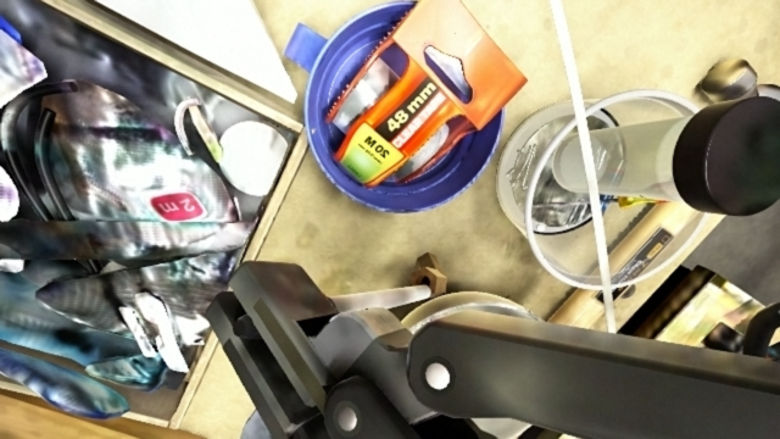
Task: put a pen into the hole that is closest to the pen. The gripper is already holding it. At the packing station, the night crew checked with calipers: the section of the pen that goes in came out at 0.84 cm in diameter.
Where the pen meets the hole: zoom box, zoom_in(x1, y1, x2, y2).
zoom_in(370, 210, 500, 340)
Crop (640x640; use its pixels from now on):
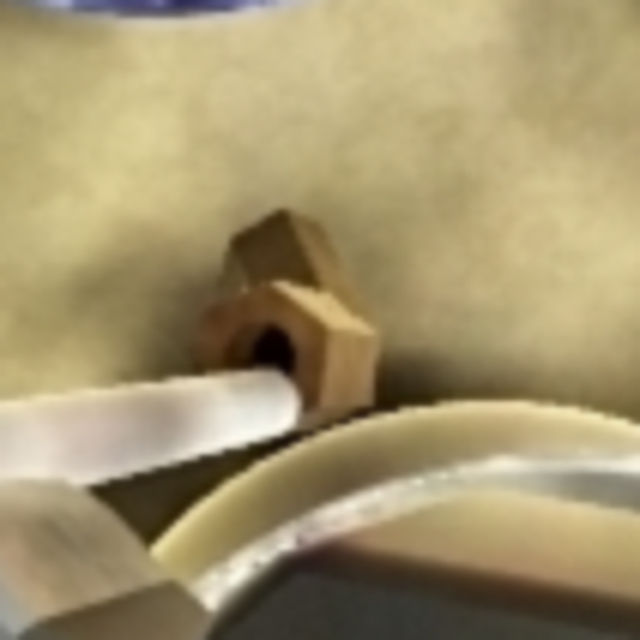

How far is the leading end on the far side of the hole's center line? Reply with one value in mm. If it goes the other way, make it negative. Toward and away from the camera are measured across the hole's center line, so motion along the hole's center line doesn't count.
-1.4

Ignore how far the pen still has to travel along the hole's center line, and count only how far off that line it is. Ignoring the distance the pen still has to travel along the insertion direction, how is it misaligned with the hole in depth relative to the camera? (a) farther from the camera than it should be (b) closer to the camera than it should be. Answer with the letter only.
b

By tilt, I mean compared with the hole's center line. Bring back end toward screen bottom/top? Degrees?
Toward screen top, 3°

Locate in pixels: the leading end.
[267, 402]

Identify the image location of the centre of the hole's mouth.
[259, 357]

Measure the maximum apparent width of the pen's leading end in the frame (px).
68 px

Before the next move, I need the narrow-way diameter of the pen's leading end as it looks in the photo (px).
64 px

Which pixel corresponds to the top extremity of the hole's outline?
[260, 320]

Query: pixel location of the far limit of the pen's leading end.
[235, 401]

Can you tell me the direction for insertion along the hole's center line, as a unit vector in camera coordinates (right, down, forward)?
[0.39, 0.19, 0.90]

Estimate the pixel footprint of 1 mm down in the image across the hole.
8.0

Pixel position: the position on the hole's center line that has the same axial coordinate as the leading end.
[257, 356]

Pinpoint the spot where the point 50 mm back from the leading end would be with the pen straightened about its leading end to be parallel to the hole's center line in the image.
[115, 403]

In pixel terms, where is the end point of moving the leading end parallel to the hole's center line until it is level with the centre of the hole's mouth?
[269, 402]

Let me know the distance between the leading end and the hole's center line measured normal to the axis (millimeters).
5.8 mm
